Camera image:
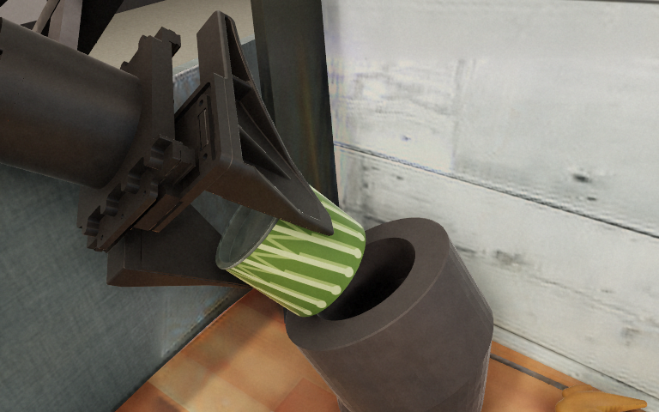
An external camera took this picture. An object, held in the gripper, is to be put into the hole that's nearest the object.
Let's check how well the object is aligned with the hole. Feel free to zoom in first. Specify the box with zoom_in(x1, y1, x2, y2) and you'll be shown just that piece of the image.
zoom_in(220, 130, 480, 390)
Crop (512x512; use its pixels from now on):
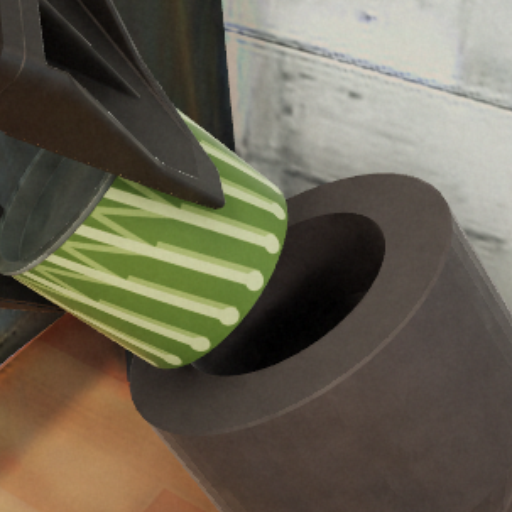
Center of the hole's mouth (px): [281, 289]
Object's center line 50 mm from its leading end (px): [82, 181]
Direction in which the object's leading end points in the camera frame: [0.72, 0.56, 0.40]
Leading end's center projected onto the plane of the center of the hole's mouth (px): [234, 304]
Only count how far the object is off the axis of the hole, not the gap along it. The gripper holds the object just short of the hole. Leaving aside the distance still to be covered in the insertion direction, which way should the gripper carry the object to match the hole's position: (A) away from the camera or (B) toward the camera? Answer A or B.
B
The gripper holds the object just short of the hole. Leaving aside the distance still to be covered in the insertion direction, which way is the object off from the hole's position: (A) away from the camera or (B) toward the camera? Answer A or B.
A
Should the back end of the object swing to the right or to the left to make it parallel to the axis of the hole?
Right
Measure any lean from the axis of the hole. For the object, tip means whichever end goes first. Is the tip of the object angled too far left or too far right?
Too far right
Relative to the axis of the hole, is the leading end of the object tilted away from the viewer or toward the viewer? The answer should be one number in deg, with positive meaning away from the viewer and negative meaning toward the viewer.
4
